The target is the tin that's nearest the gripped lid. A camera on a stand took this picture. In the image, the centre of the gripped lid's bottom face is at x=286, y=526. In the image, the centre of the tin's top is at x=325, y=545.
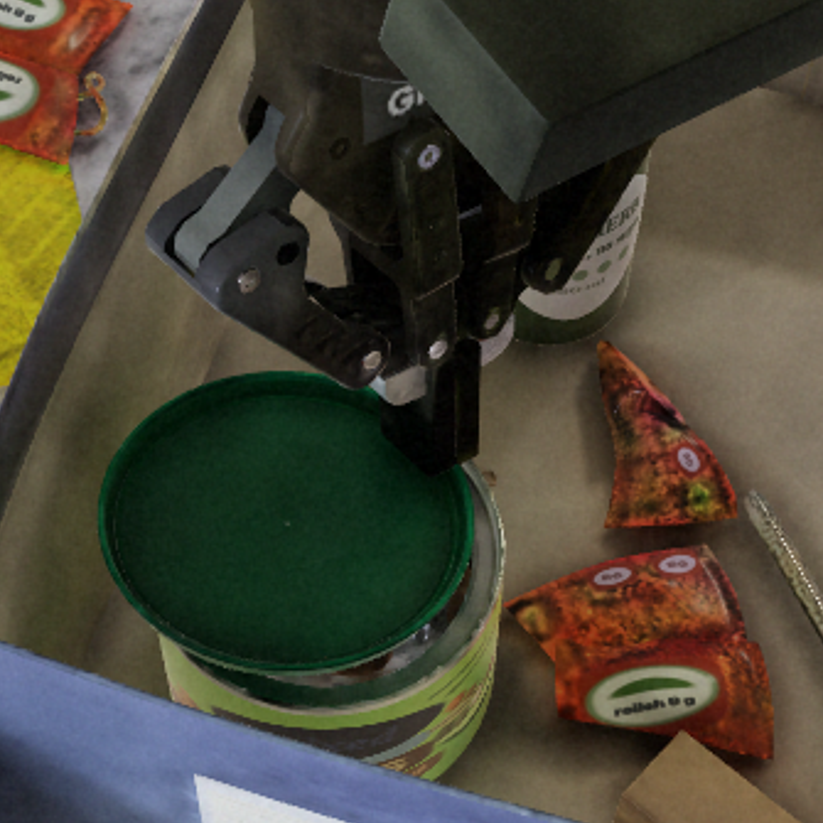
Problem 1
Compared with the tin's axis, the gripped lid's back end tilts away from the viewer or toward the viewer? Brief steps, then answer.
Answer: If it were straight, the gripped lid would be seen about 30° from end-on
It's seen about 37° from end-on
Its back end leans 37 - 30 = 7° away from the viewer, so its lower end points toward the viewer
Answer: Away
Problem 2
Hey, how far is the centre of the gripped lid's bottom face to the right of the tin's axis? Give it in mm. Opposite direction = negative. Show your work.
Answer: Lower end at x=286, y=526, tin at x=325, y=545
Gap along the axis ≈ 10.0 mm
Pushed straight on, it lands at x=288, y=547
Its miss has a component of 37.2 px to the left
Scale that way ≈ 4.19 px/mm
Offset = 37.2 / 4.19 = 8.9 mm
Answer: -8.9
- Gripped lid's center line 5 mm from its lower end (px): x=287, y=513
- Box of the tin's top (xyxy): [143, 394, 505, 711]
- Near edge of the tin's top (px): x=337, y=711
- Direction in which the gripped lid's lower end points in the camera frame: [-0.09, 0.63, 0.77]
